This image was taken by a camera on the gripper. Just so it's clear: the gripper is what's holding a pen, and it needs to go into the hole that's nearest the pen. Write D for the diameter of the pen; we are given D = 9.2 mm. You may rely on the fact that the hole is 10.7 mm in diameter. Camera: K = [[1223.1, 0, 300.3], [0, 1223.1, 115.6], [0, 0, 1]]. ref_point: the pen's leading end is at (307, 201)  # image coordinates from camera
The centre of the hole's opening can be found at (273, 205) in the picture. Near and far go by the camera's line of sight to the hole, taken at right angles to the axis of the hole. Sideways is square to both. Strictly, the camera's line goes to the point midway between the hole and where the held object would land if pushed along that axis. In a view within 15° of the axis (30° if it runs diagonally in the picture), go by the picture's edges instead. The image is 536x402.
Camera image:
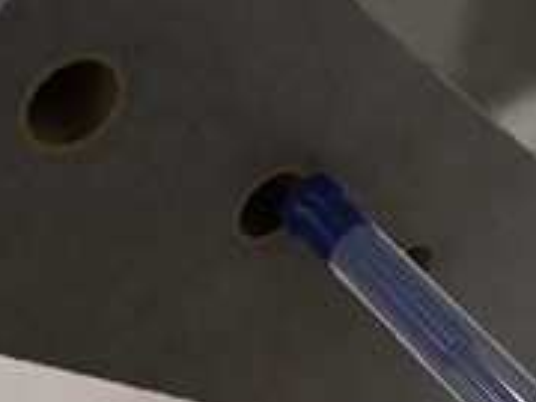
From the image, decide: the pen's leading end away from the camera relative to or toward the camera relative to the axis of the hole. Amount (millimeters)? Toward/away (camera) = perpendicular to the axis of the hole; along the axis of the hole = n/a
Away, 3.2 mm
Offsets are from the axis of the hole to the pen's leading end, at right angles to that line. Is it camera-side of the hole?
No.
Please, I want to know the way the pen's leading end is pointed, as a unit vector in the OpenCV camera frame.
[-0.58, -0.55, 0.60]
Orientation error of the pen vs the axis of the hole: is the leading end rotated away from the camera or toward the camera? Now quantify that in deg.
Away, 1°
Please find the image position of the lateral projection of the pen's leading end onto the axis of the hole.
(278, 210)
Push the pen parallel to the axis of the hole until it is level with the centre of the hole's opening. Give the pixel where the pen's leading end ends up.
(302, 195)
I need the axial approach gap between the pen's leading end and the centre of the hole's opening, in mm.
1.2 mm
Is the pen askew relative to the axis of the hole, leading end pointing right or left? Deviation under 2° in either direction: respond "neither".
neither
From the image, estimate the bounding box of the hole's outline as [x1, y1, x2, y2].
[239, 171, 305, 238]
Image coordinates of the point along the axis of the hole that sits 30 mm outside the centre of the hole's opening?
(423, 359)
